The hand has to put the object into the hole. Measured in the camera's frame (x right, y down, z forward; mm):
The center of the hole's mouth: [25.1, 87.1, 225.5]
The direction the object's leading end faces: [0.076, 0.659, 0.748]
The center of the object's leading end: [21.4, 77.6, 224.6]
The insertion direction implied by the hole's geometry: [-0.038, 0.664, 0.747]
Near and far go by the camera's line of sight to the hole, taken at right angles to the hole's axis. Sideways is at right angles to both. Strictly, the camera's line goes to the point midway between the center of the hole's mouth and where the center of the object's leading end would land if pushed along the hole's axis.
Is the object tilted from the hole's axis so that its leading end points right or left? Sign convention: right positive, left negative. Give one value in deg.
6
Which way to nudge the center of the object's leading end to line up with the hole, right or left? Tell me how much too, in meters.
right, 0.006 m
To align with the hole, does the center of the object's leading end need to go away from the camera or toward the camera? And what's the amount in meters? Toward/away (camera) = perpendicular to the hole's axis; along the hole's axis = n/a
toward, 0.005 m
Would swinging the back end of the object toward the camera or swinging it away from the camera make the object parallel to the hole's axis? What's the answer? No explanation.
away
